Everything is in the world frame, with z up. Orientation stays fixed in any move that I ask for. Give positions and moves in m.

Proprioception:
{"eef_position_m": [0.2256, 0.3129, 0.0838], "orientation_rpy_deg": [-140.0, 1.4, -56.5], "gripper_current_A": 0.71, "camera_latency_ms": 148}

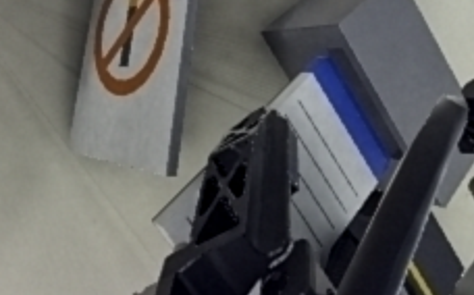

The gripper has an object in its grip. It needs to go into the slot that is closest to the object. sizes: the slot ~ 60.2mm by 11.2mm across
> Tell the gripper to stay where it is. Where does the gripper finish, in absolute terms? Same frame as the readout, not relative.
[0.2256, 0.3129, 0.0838]
